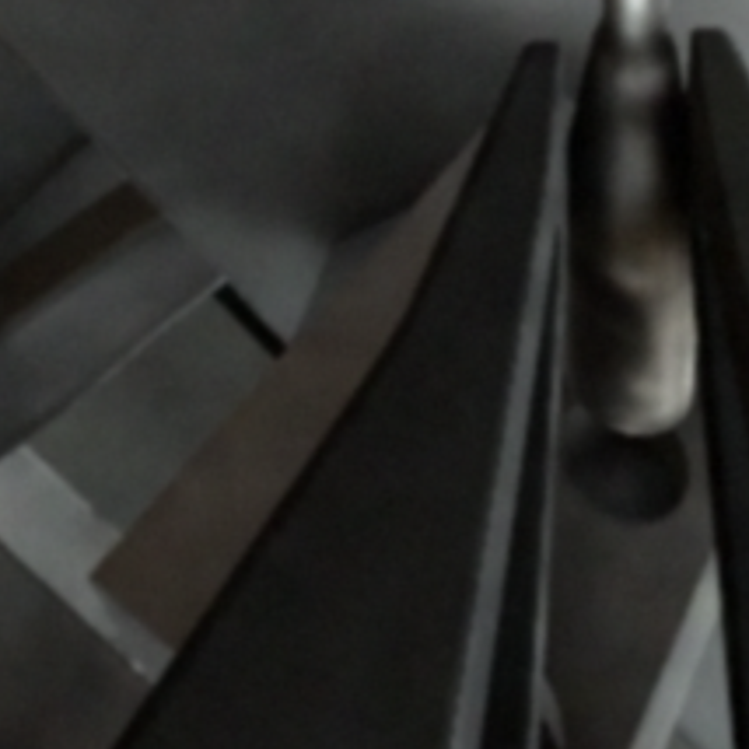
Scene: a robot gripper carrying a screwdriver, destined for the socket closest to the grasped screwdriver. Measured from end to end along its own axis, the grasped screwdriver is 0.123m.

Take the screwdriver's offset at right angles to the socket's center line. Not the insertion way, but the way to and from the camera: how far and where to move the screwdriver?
5 mm closer to the camera
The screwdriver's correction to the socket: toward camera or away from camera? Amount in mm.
Toward camera, 5 mm.
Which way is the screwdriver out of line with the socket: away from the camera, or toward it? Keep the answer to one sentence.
It is out of line away from the camera.
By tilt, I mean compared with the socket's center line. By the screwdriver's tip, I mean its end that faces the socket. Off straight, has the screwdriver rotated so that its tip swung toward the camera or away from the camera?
Toward the camera
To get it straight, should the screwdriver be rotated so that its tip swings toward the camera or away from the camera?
Away from the camera
